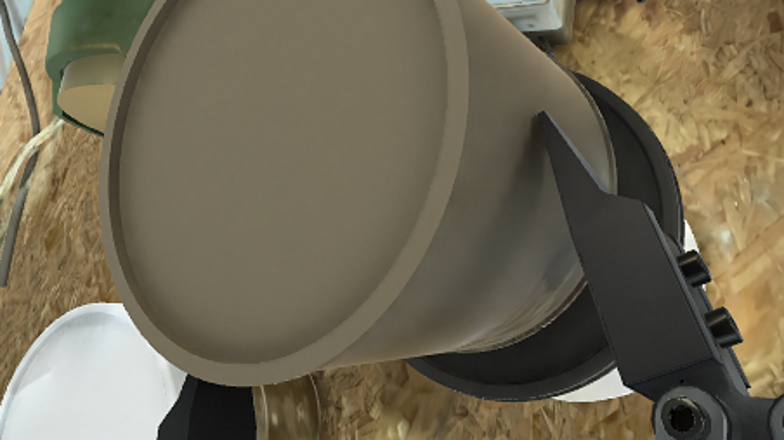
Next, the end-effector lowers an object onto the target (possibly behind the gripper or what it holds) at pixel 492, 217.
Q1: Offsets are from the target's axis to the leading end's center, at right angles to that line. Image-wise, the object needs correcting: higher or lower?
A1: Lower
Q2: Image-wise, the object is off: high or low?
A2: High
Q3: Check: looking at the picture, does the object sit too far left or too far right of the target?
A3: Too far left
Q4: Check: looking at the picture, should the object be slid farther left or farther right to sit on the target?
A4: Farther right
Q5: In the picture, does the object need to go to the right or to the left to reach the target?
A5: It needs to go to the right.
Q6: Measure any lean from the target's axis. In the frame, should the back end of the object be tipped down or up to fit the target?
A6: up
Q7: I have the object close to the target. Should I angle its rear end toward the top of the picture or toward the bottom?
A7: Top
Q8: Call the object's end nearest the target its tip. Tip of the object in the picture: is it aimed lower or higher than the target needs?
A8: higher
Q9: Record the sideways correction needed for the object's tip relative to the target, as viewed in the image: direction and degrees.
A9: Left, 6°
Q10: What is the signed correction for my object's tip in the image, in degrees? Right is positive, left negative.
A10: -6°
